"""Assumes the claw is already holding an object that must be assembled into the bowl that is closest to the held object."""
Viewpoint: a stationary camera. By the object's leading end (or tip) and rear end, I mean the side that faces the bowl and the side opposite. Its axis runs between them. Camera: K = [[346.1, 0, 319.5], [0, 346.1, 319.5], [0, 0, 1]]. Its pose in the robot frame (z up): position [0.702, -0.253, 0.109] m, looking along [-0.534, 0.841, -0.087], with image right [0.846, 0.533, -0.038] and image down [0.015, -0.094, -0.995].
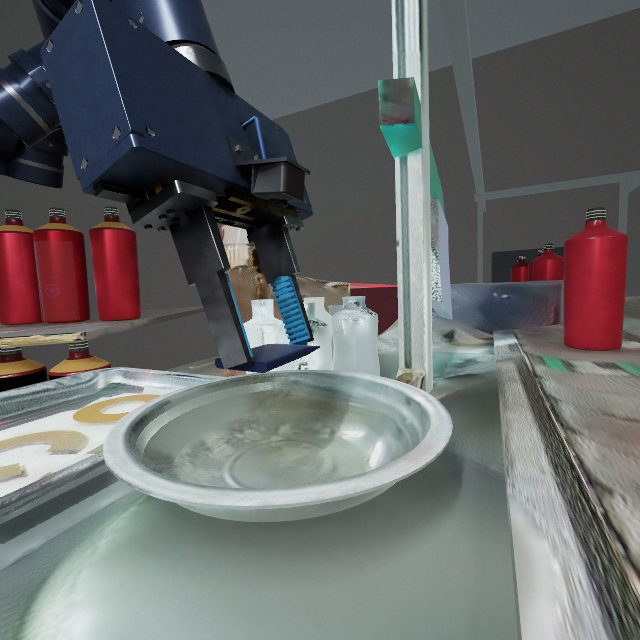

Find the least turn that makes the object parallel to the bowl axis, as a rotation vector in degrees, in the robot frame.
[0, -1, 0]

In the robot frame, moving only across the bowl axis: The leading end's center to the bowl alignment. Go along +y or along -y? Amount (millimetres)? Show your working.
Move right ≈ 9.5 mm, along [0.77, 0.64, 0.00]
Move farther from the camera ≈ 10.2 mm, along [-0.64, 0.77, 0.00]
y: 9.5 × 0.64 + 10.2 × 0.77 = 13.9 mm
Answer: 13.9 mm +y

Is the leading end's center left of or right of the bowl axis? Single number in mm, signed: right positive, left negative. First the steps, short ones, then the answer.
Leading end at (269, 359), bowl at (287, 409)
Gap along the axis ≈ 36.0 mm
Pushed straight in, it lands at (272, 415)
Its miss has a component of 14.7 px left
Scale that way ≈ 1.55 px/mm
Offset = 14.7 / 1.55 = 9.5 mm
Answer: -9.5

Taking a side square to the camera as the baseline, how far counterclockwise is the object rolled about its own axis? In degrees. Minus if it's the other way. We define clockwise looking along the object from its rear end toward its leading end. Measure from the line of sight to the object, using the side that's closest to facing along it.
-35

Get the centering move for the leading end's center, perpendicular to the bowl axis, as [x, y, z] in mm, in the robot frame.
[0.8, 13.9, 0.0]

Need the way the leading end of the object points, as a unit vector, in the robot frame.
[-0.02, 0.01, -1.00]

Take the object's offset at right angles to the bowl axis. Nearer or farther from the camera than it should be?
nearer

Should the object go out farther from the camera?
Yes

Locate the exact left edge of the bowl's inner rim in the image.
(141, 421)

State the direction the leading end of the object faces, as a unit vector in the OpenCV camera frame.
[0.03, 0.99, 0.10]

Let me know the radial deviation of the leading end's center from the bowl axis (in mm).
13.9
